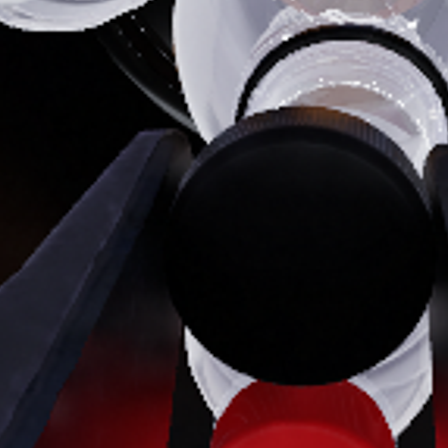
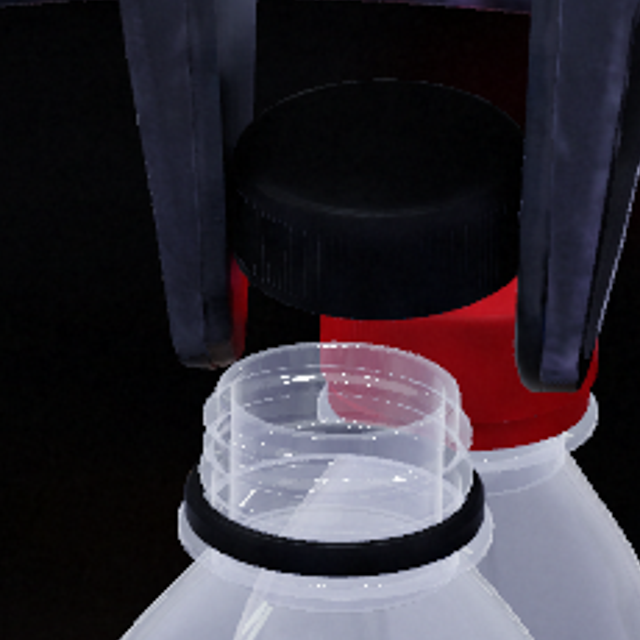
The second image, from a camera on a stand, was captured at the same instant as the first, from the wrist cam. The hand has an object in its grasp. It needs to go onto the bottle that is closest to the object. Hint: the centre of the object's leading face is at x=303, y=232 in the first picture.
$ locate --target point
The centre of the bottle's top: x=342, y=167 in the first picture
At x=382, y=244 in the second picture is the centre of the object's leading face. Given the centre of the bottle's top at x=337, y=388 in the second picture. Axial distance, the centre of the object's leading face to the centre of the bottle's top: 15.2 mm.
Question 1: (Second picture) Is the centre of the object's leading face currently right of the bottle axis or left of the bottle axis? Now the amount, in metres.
right, 0.0043 m

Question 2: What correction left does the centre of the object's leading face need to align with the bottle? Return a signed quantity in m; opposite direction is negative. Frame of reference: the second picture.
0.0043

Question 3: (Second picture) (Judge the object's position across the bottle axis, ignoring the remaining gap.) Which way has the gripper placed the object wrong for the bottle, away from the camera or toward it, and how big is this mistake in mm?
Away from the camera, 1.6 mm.

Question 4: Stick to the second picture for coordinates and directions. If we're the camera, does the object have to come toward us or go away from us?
toward us

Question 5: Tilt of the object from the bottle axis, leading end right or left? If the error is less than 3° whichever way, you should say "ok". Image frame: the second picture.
ok

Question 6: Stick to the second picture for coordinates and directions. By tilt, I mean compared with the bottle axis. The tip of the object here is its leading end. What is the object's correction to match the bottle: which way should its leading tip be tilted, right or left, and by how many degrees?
Left, 2 degrees

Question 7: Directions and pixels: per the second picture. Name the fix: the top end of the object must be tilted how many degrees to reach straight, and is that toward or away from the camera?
8 degrees away from the camera

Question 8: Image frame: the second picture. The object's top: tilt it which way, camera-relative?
Away from the camera.
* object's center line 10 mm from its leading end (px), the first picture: x=299, y=260
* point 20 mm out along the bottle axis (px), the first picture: x=336, y=235
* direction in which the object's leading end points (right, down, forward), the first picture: [0.04, -0.33, 0.94]
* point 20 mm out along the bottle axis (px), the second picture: x=341, y=205
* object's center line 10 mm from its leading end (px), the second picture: x=381, y=157
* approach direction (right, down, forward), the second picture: [-0.01, 0.93, 0.36]
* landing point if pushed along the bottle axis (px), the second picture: x=379, y=382
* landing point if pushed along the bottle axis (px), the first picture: x=310, y=181
